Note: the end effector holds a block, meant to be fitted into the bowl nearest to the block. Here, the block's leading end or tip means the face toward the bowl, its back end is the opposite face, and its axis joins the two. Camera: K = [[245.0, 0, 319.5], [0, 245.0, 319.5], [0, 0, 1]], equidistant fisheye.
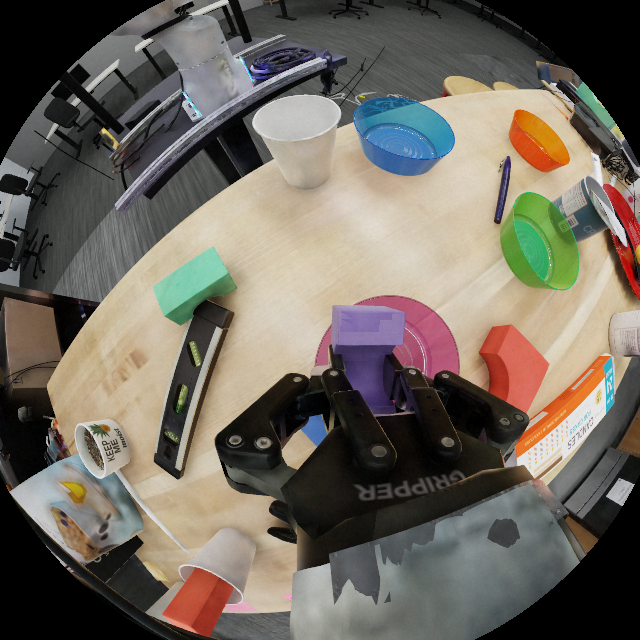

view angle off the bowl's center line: 14 degrees
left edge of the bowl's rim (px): (315, 372)
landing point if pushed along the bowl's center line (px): (355, 357)
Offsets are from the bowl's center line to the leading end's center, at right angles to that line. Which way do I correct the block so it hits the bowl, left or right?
right
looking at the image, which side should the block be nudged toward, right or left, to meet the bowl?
right
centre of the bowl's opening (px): (391, 371)
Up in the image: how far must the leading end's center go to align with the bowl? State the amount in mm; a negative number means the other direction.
-11.6
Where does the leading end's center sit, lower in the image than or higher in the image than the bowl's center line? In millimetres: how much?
higher, 11.6 mm
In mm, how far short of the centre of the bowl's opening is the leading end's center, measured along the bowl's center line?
Hard to tell when looking along the axis: probably 7 to 27 mm. A side view would help.
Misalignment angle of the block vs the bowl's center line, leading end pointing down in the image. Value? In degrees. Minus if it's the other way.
-13
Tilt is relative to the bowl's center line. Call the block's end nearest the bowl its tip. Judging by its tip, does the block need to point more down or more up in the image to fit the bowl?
down
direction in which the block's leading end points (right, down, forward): [-0.05, -0.14, 0.99]
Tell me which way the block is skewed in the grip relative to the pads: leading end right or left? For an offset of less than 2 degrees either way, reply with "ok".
ok
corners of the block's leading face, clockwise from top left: (332, 304), (385, 306), (376, 404), (328, 405)
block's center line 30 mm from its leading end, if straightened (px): (359, 361)
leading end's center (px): (356, 358)
